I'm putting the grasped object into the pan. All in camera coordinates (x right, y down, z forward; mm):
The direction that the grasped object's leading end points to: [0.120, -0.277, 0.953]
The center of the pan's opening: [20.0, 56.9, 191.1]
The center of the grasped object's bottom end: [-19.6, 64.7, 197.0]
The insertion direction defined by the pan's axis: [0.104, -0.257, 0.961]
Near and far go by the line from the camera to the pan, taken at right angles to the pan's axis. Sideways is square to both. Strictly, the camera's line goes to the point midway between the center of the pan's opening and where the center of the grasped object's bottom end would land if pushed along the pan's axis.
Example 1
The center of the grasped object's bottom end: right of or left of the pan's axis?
Left

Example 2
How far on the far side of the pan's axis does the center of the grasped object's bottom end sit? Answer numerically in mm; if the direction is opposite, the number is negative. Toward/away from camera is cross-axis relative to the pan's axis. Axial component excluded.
15

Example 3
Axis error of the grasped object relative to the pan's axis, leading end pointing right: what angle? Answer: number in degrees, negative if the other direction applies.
1

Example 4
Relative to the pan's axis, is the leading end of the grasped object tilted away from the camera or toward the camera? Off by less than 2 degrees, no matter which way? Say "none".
none
